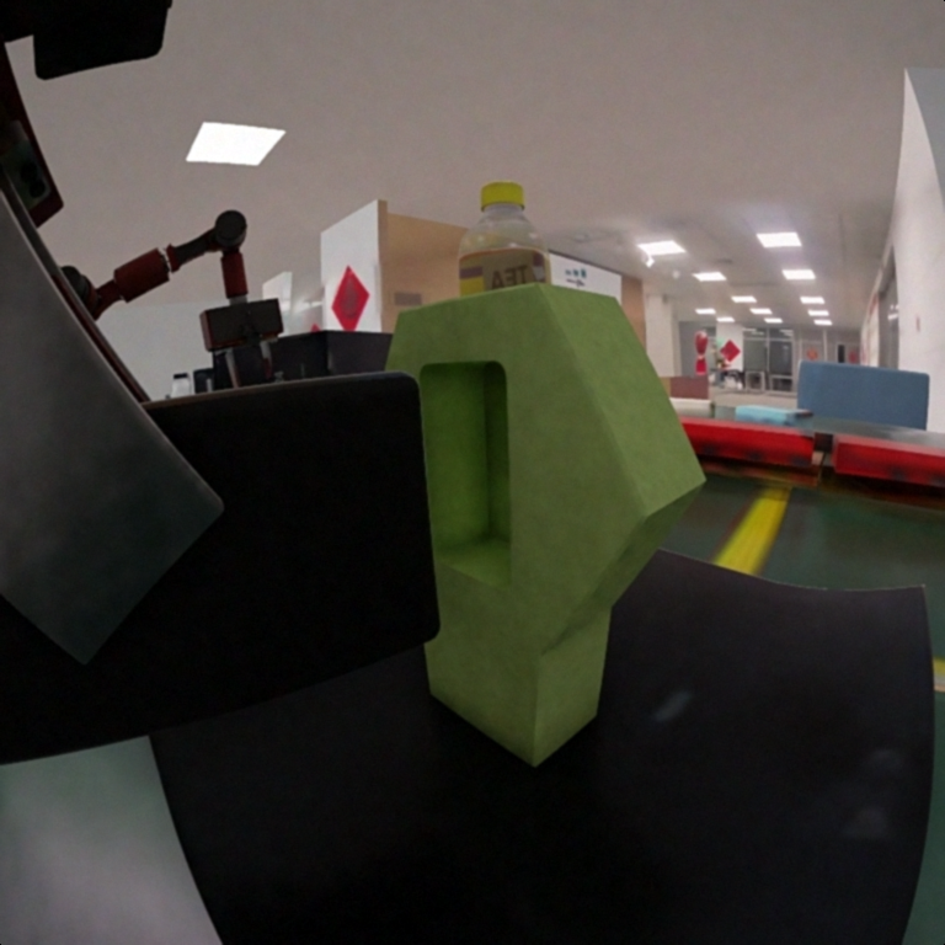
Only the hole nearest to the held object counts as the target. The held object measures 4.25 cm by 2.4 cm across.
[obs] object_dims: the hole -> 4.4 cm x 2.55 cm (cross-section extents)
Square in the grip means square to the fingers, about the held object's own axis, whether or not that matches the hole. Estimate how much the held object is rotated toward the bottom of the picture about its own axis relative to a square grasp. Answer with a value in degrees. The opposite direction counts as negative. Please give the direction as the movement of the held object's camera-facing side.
0
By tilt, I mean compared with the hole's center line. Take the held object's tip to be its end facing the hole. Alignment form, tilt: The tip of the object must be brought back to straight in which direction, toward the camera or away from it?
The tip must be brought back 5° away from the camera.
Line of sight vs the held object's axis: 65 deg
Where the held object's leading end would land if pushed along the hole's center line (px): (479, 479)
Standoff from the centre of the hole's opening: 18.1 mm
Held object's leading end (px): (399, 501)
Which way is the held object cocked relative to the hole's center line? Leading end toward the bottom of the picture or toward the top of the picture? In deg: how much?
1 deg down
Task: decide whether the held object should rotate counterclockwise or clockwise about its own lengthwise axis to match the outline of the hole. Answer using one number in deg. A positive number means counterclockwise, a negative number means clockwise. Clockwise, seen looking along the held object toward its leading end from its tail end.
-1
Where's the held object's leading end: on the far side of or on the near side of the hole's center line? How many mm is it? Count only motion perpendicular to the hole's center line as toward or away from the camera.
4.6 mm to the near side
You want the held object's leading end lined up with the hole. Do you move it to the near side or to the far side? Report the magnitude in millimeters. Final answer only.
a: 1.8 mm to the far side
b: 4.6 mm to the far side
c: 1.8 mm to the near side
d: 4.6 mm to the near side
b
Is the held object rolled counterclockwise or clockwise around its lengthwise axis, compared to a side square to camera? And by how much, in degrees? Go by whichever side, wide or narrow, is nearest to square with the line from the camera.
18 deg clockwise
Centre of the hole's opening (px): (462, 474)
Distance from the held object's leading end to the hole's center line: 4.9 mm
